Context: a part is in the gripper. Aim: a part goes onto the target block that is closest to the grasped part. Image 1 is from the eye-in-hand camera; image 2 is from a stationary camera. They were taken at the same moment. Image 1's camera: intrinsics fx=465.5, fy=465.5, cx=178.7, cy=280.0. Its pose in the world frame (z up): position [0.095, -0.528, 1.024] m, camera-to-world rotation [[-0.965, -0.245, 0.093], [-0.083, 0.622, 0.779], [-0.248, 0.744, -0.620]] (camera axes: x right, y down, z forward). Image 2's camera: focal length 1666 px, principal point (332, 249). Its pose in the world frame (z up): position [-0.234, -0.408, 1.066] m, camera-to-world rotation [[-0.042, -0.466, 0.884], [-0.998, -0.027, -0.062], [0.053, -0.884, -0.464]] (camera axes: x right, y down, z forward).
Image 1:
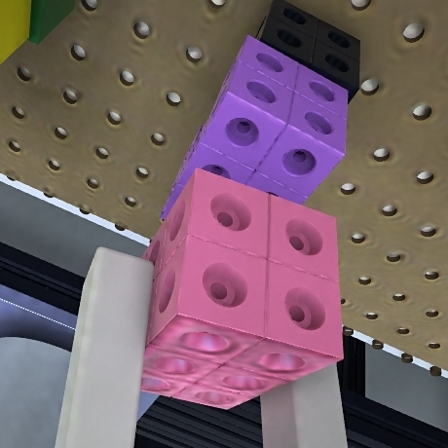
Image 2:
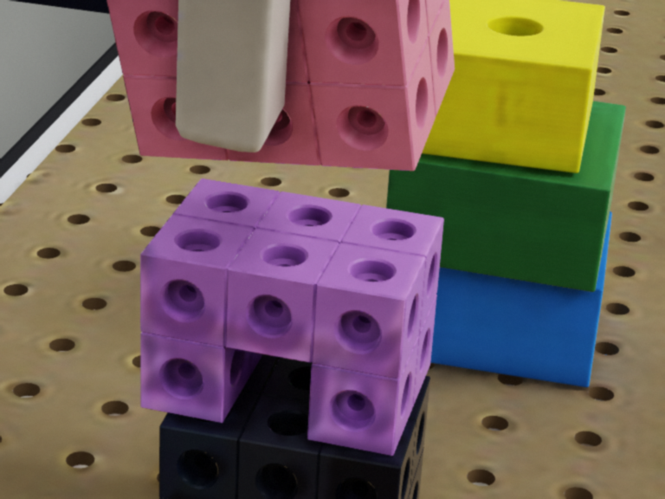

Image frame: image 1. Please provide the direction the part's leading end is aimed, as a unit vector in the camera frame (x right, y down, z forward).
[0.12, -0.87, 0.49]

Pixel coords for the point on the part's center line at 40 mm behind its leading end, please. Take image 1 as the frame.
(208, 373)

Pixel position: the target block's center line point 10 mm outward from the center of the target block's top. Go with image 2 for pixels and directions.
(298, 194)

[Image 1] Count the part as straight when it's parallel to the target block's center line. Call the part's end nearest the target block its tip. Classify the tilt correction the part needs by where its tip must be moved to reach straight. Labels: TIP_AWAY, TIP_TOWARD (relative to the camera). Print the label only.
TIP_AWAY

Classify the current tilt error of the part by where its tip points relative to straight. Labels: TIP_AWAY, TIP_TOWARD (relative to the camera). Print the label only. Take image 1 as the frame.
TIP_TOWARD

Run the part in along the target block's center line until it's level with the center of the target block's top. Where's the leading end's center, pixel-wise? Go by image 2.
(294, 230)

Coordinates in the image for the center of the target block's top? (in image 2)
(296, 234)

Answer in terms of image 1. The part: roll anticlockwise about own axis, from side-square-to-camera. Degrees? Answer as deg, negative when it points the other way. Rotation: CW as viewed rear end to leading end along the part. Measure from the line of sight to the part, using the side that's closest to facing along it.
-22

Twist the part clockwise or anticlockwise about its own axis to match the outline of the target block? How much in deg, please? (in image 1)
anticlockwise, 1 deg

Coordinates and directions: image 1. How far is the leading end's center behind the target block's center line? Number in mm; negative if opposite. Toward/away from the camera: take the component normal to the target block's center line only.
0.5

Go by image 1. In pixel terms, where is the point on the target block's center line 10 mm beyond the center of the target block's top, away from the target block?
(235, 209)

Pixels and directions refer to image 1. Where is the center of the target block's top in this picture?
(240, 190)

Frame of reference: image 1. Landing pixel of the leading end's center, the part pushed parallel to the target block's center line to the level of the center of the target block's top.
(235, 190)

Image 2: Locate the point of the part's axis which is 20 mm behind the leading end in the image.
(288, 31)

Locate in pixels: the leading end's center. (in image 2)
(300, 112)

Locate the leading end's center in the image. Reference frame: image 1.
(219, 248)

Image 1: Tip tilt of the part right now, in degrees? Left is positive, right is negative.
+8°

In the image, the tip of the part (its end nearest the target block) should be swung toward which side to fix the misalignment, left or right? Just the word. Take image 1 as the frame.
right

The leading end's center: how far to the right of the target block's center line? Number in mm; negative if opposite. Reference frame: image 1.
-1.7

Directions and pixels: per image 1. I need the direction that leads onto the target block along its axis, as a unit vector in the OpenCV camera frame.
[0.25, -0.74, 0.62]

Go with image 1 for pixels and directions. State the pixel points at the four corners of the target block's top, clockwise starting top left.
(225, 89), (347, 154), (251, 263), (158, 218)

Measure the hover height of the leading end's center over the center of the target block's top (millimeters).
28.8 mm

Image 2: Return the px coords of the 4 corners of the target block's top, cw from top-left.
(199, 176), (446, 216), (407, 300), (138, 253)

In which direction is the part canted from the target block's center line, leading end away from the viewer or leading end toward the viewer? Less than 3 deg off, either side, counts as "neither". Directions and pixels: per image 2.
away

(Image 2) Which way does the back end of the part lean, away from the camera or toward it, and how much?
Toward the camera, 9 degrees.

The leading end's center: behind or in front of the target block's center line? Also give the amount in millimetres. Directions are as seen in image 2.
behind, 1.7 mm
